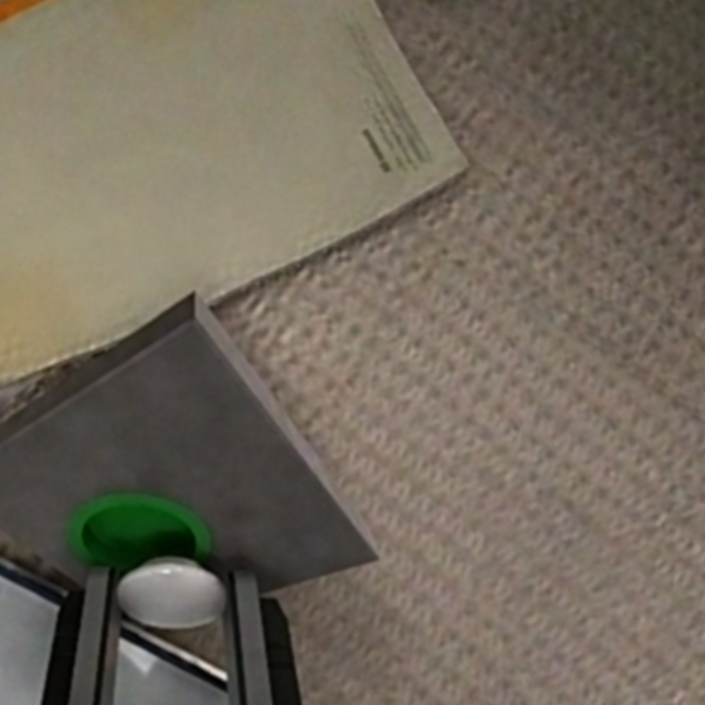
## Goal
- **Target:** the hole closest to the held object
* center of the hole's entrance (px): (138, 542)
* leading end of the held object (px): (171, 577)
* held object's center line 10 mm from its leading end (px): (171, 612)
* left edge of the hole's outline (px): (81, 536)
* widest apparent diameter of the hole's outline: 115 px
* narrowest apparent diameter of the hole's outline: 69 px
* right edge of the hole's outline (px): (195, 547)
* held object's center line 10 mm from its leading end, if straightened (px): (170, 612)
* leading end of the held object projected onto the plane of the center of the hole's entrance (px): (172, 567)

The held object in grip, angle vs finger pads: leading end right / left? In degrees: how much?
0.1° right

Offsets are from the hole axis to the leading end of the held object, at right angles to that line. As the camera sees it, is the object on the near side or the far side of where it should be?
the far side

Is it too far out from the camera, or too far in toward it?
Too far out from the camera, 10.5 mm.

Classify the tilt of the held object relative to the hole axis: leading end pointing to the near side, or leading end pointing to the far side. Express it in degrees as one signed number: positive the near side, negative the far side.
0.1

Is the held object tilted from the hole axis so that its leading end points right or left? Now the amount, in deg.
1.6° left
